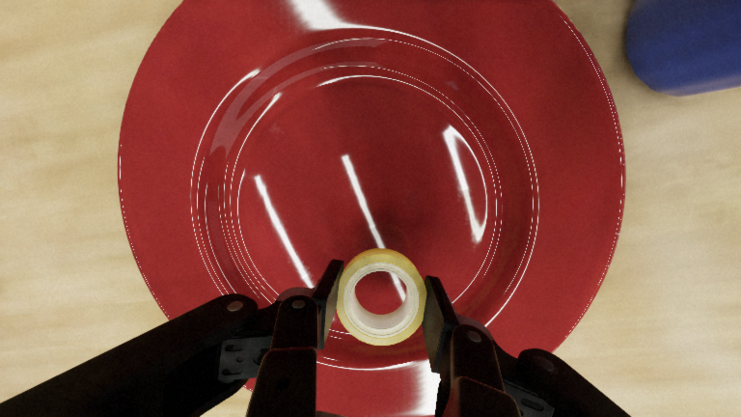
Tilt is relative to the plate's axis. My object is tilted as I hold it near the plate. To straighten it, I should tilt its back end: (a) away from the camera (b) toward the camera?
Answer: a
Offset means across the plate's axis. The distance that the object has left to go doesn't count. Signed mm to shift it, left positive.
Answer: 19 mm
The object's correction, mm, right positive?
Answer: -19 mm
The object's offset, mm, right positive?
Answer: 19 mm
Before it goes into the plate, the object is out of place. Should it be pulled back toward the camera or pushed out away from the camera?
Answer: Pulled back
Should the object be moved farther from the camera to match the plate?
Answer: No
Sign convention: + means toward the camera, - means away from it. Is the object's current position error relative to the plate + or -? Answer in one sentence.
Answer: The error is -.
